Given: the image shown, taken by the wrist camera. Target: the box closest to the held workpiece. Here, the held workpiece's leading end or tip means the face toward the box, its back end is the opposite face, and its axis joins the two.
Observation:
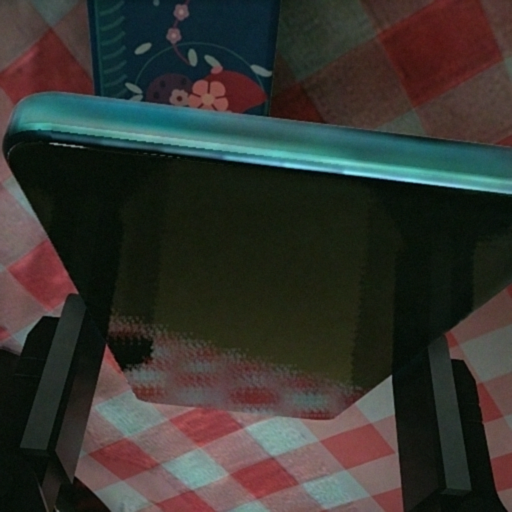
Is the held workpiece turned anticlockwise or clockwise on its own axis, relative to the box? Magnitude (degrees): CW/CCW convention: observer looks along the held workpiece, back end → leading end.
2° clockwise
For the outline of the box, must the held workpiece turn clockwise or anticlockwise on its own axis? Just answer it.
Anticlockwise
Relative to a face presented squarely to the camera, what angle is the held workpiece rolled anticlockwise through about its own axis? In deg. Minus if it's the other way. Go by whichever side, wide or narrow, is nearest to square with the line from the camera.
-4
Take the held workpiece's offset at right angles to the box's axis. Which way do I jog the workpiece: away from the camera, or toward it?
toward
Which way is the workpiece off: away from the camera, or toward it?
away
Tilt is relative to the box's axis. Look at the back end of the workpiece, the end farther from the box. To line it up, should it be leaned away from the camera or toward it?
Toward it
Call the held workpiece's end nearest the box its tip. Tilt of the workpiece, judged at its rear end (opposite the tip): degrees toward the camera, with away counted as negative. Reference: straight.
-29°
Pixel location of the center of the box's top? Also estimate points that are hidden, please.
(180, 161)
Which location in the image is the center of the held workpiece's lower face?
(255, 324)
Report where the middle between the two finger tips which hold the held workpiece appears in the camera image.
(255, 324)
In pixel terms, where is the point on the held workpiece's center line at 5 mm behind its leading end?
(253, 343)
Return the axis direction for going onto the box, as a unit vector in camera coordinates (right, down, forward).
[0.04, -0.58, 0.81]
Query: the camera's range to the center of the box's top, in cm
17.8 cm
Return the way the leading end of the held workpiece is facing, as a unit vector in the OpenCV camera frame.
[0.08, -0.90, 0.43]
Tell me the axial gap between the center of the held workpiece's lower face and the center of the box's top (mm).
52
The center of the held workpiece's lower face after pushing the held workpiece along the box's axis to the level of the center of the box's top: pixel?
(262, 215)
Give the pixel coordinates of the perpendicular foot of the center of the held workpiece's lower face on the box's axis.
(146, 261)
